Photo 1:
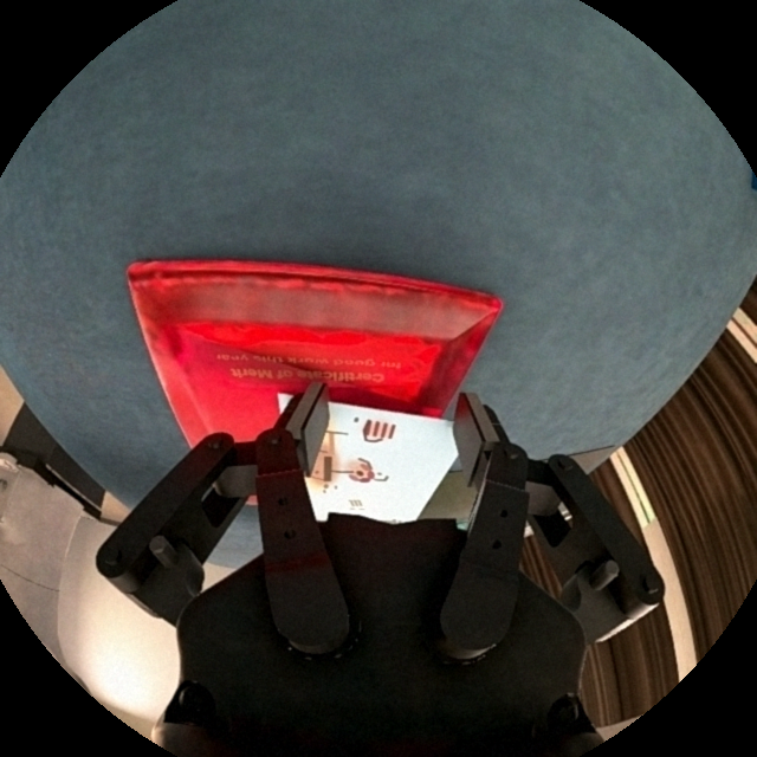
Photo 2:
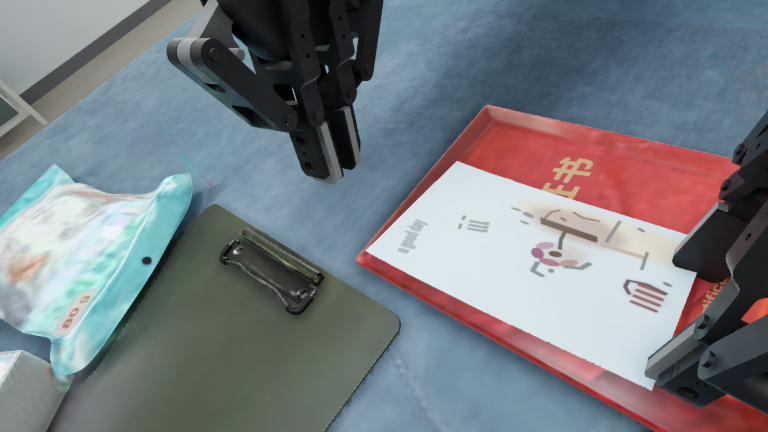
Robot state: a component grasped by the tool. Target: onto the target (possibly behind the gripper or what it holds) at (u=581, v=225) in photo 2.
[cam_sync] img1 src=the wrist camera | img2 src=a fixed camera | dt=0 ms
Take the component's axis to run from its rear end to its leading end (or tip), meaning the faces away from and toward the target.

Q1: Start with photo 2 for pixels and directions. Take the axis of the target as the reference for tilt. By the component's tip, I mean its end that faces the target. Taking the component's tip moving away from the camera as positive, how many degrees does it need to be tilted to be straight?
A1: 10°
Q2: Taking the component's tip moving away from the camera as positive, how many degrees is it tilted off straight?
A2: -10°
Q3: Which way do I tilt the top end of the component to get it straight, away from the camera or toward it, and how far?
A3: Toward the camera, 10 degrees
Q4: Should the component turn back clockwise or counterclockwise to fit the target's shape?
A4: clockwise
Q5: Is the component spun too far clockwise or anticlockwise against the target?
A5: anticlockwise
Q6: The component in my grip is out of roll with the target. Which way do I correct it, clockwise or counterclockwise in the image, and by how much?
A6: Clockwise, by 4°.
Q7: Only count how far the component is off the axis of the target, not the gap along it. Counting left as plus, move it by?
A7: -10 mm
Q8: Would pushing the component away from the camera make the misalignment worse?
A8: No
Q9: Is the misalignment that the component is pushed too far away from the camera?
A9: No
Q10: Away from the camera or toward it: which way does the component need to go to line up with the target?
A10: away
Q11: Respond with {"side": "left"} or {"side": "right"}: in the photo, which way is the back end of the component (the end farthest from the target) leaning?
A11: {"side": "right"}
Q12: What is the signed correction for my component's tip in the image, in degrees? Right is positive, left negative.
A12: 8°
